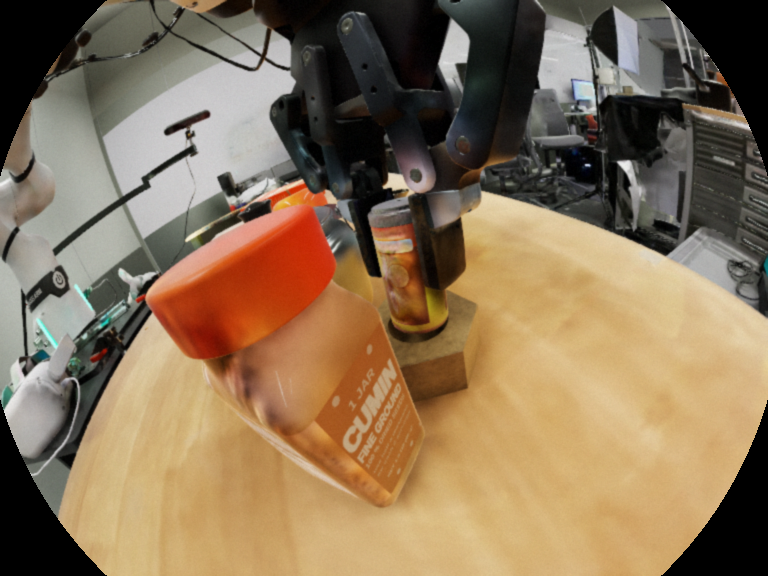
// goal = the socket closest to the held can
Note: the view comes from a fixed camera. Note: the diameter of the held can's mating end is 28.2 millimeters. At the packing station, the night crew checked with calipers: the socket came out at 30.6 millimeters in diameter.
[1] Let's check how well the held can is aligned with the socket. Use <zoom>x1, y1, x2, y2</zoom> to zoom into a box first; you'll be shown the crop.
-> <zoom>260, 170, 500, 410</zoom>
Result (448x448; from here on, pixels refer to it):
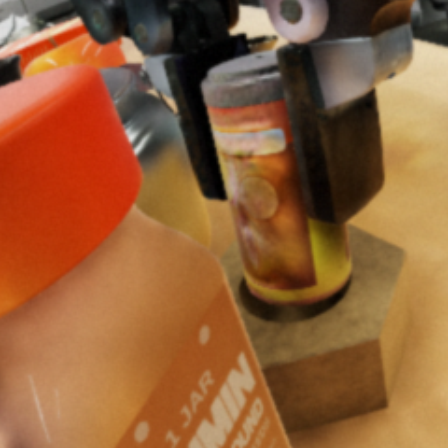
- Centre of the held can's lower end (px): x=299, y=276
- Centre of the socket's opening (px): x=294, y=280
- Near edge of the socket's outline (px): x=304, y=320
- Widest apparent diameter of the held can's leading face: 105 px
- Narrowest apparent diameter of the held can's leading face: 58 px
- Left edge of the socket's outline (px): x=237, y=296
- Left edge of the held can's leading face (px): x=247, y=288
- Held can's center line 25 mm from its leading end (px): x=281, y=189
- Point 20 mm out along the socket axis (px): x=276, y=218
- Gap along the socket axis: 1.2 mm
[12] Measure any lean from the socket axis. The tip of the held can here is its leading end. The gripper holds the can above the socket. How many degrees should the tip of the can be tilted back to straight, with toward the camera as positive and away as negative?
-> -6°
